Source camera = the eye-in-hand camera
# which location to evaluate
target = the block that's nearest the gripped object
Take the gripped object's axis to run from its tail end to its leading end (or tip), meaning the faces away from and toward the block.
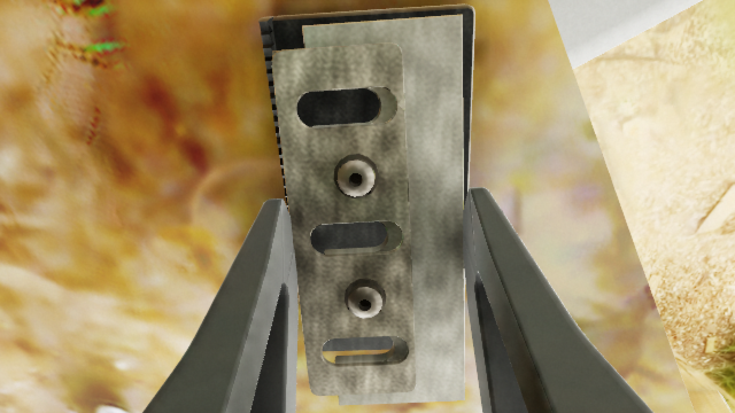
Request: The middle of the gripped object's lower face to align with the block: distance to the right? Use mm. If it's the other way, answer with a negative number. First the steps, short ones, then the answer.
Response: Leading end at [378, 230], block at [378, 210]
Gap along the axis ≈ 13.8 mm
Pushed straight on, it lands at [378, 202]
Its miss has a component of 0.2 px to the left
Scale that way ≈ 4.21 px/mm
Offset = 0.2 / 4.21 = 0.0 mm
=> 0.0
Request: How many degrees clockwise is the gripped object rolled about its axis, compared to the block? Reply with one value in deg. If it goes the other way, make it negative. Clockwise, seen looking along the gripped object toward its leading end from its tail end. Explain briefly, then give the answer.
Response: Across its leading end, its midline runs from [295, 235] to [462, 226]
Matched to the block, that would run from [295, 236] to [462, 225]
So it's rolled about 1° clockwise
=> 1
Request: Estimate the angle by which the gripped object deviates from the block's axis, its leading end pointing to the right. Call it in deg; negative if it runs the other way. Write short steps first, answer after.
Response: Leading end at [378, 230]
10 mm back along its center line: [378, 248]
If it were straight, that would be at [378, 256]
The difference has a component of 0.1 px to the right
At about 5.26 px/mm, that's 0.1 / 5.26 = 0.0 mm
Its tail end leans asin(0.0 / 10) = 0° that way
=> 0
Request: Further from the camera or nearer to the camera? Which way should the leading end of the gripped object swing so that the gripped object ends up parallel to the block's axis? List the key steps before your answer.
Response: If it were straight, the gripped object would be seen about 29° from end-on
It's seen about 19° from end-on
Its tail end leans 29 - 19 = 10° nearer to the camera, so its leading end points further from the camera
=> nearer
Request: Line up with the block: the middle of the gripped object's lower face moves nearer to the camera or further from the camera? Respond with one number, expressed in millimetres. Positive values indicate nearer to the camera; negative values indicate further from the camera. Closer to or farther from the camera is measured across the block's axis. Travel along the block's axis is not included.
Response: -2.1
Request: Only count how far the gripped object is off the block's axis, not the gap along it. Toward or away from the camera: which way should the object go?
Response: Away from the camera
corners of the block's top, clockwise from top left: [254, 22], [473, 3], [468, 346], [312, 353]
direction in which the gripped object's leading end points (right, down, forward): [0.02, -0.28, 0.96]
